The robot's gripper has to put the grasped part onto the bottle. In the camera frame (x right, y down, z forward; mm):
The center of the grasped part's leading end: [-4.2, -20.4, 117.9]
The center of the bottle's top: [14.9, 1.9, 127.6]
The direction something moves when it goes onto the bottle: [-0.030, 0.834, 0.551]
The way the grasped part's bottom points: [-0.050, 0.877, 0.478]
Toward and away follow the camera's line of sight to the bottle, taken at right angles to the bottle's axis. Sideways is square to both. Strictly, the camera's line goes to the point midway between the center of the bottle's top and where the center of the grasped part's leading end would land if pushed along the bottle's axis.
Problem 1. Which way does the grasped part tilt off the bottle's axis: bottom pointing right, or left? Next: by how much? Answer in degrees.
Left, 1°

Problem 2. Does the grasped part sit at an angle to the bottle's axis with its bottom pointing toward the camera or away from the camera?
Toward

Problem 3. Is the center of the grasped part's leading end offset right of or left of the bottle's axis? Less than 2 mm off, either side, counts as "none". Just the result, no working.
Left

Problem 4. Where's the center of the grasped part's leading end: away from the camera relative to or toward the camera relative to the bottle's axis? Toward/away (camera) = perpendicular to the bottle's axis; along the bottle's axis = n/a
Away
